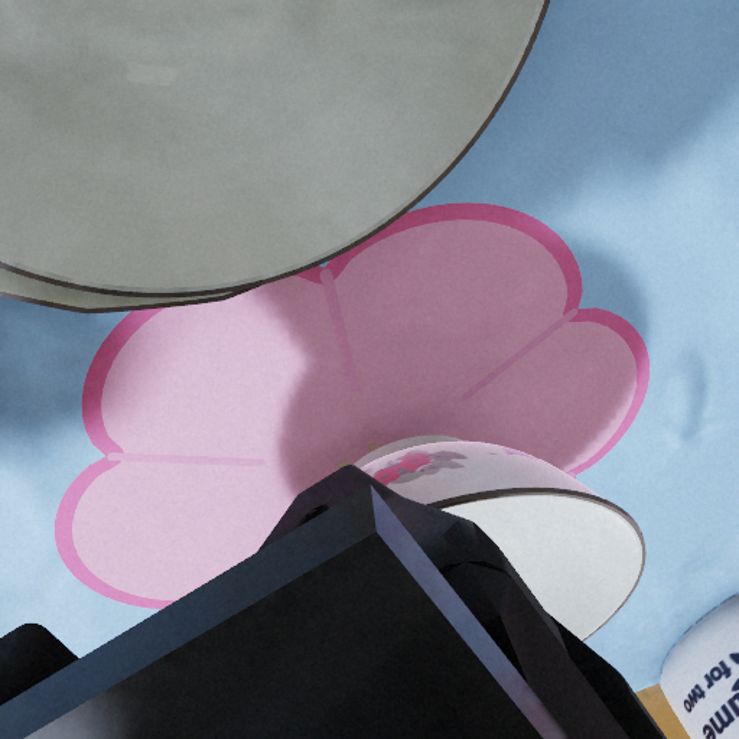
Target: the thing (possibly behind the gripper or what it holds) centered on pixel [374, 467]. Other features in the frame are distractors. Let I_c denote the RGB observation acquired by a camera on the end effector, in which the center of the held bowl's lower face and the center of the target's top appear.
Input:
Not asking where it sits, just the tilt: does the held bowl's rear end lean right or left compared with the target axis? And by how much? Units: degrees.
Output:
6° left
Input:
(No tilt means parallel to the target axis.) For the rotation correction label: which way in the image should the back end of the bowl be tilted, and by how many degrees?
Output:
Right, 6°
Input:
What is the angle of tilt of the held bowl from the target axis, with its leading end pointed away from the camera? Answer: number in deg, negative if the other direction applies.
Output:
-2
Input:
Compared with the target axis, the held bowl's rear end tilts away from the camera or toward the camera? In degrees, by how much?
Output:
2° away
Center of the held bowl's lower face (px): [409, 487]
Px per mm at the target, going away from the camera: 2.5
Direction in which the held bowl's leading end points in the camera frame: [-0.22, -0.69, 0.69]
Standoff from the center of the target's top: 10 mm
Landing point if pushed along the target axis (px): [396, 459]
